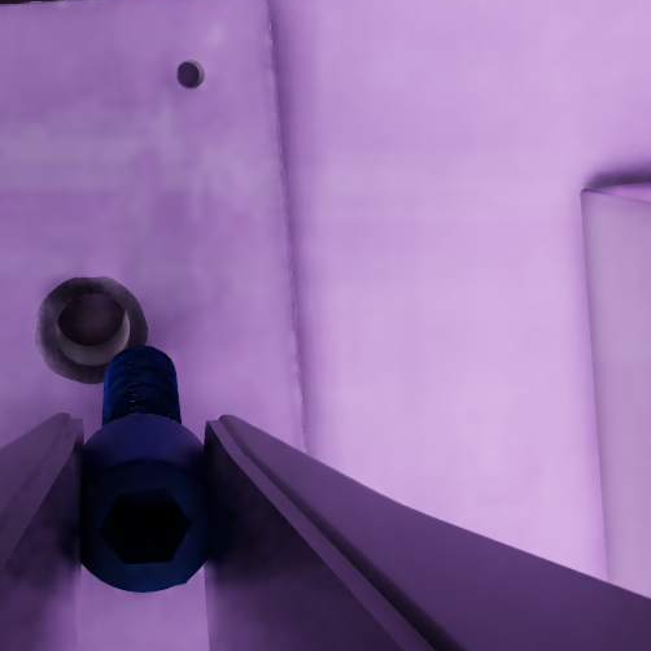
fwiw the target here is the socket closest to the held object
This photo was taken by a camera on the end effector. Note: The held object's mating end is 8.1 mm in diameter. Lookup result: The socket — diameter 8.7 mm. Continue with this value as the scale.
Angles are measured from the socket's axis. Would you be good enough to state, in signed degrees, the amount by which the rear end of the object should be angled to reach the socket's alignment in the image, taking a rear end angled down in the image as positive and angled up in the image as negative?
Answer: -10°

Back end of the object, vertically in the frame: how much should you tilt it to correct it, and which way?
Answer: 10°, up

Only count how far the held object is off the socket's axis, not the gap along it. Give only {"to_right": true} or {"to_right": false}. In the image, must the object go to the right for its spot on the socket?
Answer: {"to_right": false}

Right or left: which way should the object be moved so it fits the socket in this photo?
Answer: left

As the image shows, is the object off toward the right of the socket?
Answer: Yes

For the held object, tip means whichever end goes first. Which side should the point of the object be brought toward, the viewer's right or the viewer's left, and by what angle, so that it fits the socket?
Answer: The viewer's left, 4°

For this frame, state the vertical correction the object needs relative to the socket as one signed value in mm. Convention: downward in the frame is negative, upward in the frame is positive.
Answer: +4 mm

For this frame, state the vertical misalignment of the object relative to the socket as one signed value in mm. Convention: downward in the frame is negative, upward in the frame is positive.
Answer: -4 mm

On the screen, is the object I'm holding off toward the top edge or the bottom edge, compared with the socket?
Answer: bottom
